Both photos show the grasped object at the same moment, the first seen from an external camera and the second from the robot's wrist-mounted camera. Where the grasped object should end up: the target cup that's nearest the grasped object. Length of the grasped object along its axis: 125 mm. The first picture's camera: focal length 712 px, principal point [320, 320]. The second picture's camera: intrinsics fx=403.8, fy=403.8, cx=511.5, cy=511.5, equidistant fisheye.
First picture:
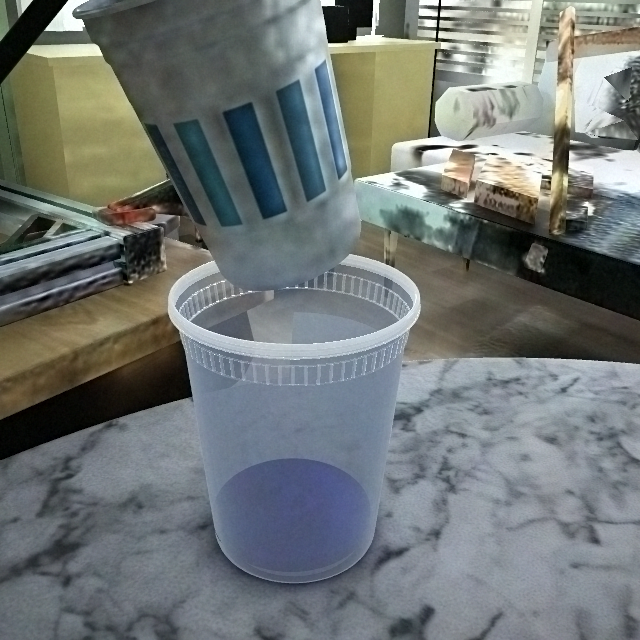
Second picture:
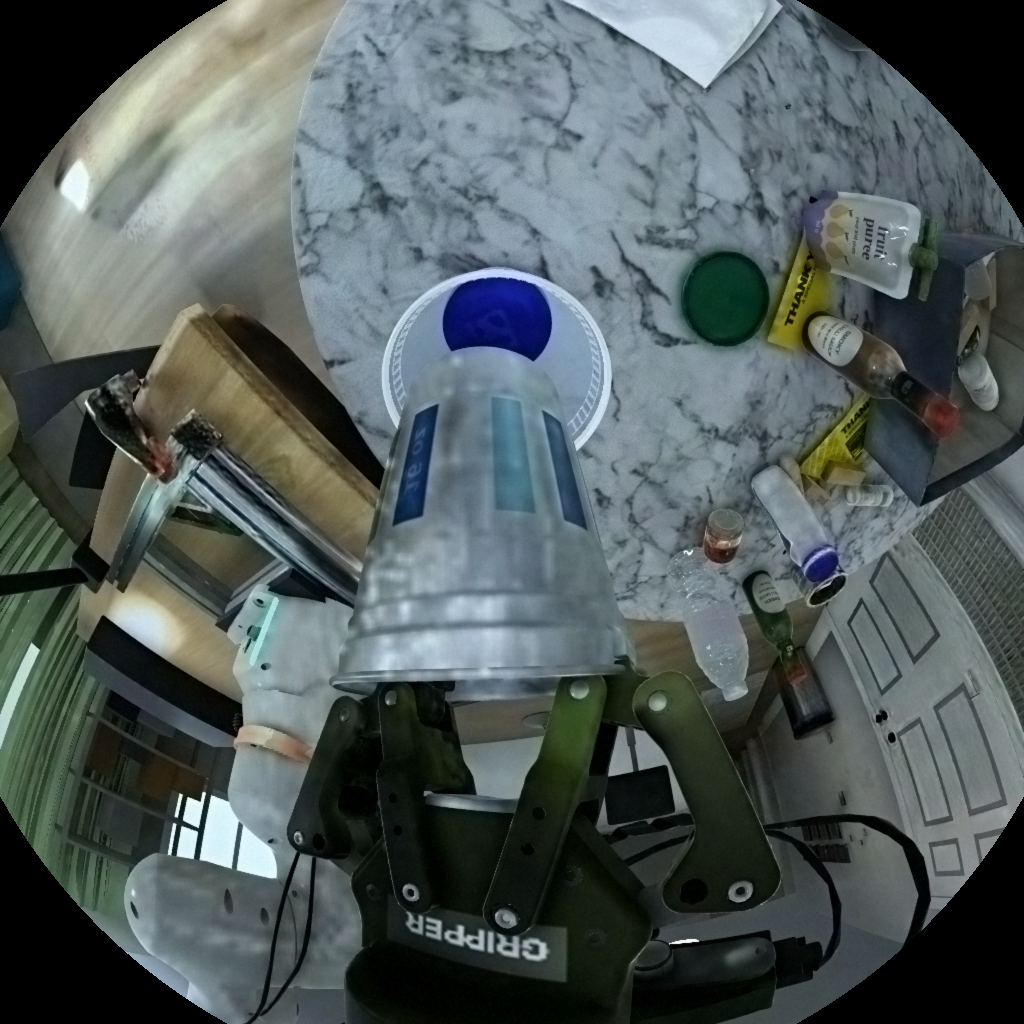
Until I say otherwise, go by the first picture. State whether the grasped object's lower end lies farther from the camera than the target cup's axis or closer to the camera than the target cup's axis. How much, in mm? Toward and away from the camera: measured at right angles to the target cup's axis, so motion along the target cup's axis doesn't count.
Farther, 5.9 mm

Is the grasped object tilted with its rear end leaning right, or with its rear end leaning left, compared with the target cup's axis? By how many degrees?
Left, 17°

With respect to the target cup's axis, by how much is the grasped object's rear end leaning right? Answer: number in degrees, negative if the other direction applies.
-17

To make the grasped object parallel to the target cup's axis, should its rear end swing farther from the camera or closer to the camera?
Farther

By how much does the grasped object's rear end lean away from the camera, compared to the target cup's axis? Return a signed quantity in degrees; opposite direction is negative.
-7

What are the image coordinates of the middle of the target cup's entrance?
[294, 290]

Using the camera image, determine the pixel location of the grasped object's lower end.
[292, 253]

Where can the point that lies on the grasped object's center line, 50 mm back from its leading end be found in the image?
[258, 152]

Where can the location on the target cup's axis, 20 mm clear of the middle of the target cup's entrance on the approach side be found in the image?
[294, 249]

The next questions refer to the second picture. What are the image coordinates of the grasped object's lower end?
[483, 401]

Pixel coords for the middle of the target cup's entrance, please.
[496, 388]

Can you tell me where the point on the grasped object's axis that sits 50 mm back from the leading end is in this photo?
[483, 492]

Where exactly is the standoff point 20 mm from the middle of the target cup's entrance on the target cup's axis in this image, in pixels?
[496, 405]

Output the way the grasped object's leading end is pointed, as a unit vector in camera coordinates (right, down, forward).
[-0.05, -0.86, 0.50]

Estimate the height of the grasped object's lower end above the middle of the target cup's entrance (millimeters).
16.1 mm

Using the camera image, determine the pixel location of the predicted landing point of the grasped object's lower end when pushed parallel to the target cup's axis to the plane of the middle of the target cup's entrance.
[484, 387]

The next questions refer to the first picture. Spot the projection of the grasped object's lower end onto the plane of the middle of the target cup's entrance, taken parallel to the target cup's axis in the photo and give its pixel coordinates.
[292, 285]

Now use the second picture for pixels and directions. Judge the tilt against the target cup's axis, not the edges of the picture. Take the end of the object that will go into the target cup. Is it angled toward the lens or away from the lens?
Toward the lens
